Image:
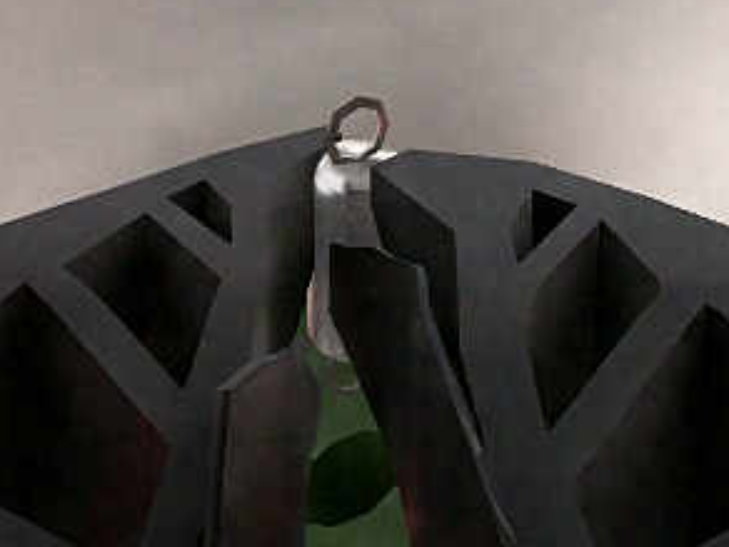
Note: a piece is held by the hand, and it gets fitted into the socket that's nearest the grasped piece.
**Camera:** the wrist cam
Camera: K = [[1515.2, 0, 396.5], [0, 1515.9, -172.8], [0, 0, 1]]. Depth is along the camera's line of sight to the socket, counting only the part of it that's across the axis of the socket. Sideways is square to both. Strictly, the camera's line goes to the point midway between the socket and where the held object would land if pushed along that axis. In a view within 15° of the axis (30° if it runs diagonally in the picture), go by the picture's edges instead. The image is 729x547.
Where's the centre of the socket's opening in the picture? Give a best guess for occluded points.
x=349, y=477
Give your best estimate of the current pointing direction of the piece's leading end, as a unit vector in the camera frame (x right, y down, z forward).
[-0.01, 0.96, 0.28]
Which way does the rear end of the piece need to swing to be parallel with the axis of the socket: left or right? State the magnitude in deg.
24° left
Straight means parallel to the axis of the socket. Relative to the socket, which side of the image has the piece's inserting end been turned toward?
Left
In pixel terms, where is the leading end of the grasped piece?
x=355, y=396
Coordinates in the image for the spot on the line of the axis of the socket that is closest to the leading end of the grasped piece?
x=327, y=439
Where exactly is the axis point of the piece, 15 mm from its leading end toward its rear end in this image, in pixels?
x=356, y=230
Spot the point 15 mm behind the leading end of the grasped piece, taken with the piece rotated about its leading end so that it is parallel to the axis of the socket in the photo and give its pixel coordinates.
x=274, y=249
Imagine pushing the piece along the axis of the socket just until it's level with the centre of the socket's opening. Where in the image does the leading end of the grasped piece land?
x=376, y=433
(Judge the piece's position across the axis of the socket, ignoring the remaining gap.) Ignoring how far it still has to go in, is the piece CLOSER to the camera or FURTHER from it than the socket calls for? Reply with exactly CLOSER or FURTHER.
FURTHER
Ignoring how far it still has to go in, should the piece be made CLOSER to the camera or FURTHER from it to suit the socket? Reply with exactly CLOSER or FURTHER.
CLOSER
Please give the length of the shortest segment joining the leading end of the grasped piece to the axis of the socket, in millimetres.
4
